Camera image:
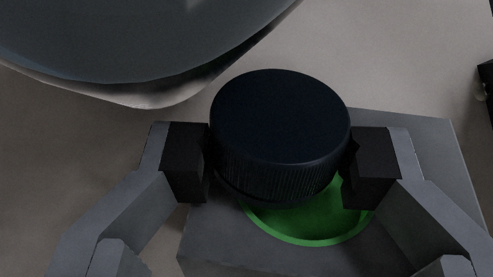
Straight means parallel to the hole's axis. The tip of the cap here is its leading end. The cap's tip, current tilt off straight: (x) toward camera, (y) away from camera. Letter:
x

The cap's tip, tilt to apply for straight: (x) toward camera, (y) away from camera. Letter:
y

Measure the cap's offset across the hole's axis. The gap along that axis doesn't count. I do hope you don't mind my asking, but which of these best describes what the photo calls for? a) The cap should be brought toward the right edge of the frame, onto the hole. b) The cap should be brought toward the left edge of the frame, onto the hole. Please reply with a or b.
a

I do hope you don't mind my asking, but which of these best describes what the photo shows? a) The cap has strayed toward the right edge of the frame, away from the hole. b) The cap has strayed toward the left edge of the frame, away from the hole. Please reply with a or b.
b

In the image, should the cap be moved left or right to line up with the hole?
Right

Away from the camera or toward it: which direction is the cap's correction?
Toward the camera.

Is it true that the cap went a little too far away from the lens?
Yes
